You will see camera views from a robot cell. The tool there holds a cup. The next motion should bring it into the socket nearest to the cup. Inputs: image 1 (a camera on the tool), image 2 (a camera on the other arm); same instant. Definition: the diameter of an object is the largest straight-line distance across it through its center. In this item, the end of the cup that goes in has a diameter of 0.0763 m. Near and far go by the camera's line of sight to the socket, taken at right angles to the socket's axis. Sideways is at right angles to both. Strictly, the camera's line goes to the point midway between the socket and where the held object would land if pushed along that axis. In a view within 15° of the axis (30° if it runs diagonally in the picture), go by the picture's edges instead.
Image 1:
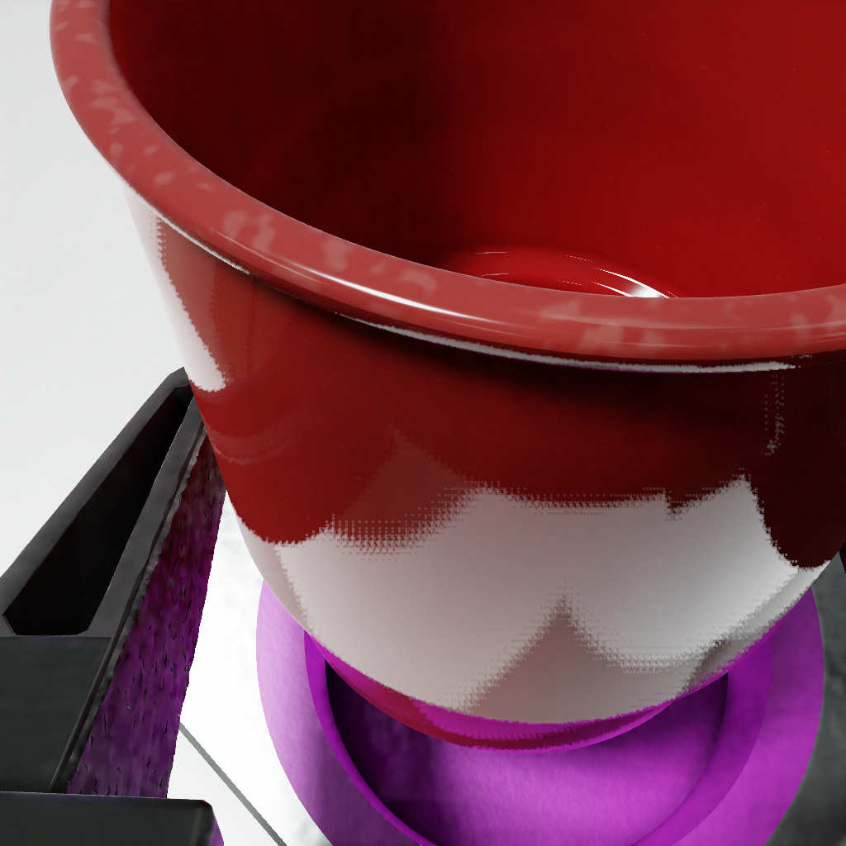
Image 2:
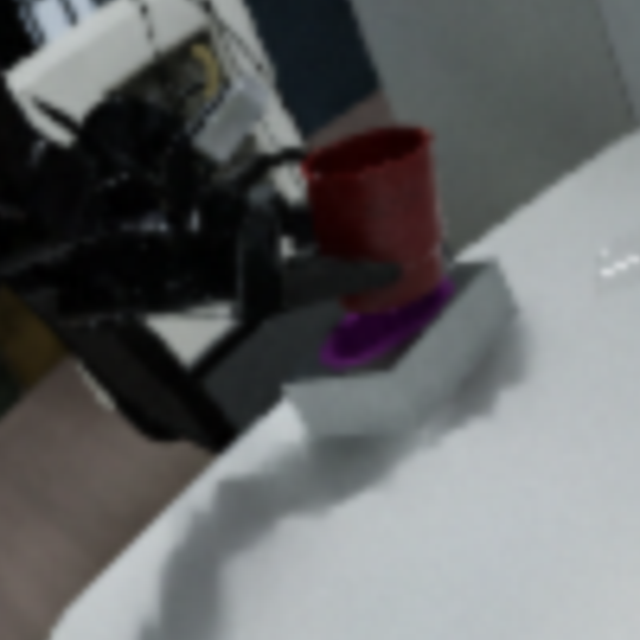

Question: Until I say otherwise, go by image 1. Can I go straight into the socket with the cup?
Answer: No. Tilt the cup's back end 2 degrees left and 14 degrees toward the bottom of the picture, pivoting on its lower end. Shift the cup 4.9 mm right and 11.2 mm toward the bottom of the picture. Then slide it straight in.
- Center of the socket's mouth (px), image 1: [534, 621]
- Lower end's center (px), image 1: [507, 531]
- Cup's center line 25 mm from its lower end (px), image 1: [522, 436]
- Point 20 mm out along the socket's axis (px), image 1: [546, 595]
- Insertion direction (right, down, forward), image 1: [0.04, 0.40, 0.92]
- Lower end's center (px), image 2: [391, 287]
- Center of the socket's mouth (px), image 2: [385, 319]
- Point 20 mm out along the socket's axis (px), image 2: [371, 292]
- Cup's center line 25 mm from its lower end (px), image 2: [383, 249]
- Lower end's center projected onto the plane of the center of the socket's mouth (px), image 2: [400, 307]
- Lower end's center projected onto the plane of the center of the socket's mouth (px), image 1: [503, 556]
